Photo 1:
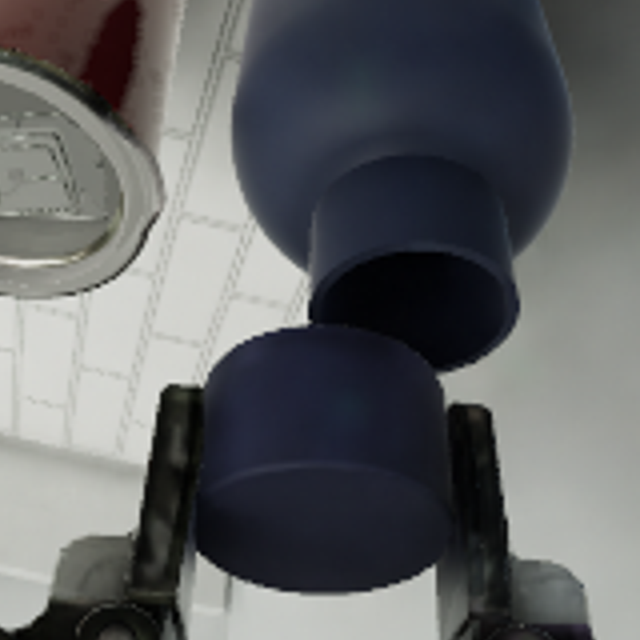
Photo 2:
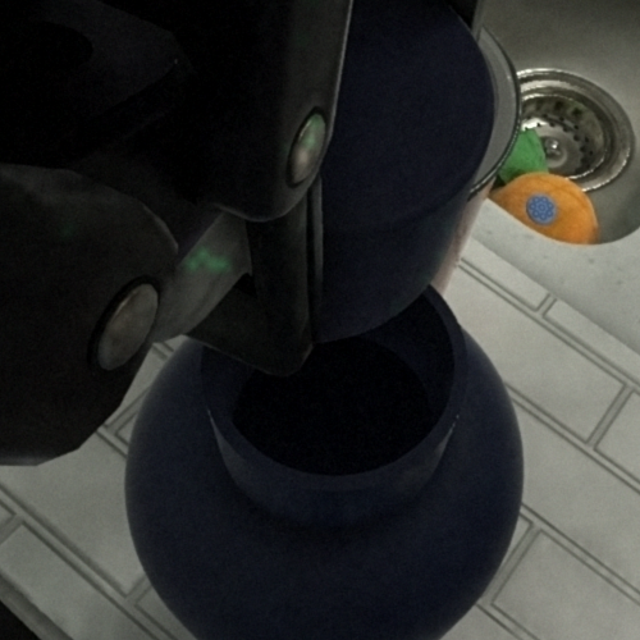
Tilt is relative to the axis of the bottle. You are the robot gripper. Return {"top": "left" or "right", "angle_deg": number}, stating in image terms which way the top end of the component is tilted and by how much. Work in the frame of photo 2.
{"top": "right", "angle_deg": 4}
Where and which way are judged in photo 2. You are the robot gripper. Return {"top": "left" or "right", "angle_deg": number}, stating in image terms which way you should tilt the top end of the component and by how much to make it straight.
{"top": "left", "angle_deg": 4}
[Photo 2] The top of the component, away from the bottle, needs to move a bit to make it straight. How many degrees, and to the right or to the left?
4° to the left
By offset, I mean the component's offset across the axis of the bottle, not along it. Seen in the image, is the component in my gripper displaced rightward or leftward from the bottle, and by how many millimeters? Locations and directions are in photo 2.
Leftward, 5.4 mm
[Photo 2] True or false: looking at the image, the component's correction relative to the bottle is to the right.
True
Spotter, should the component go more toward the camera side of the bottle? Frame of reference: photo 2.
Yes
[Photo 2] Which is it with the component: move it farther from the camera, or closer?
Move it closer to the camera, 19.1 mm.
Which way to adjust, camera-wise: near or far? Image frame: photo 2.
Near.
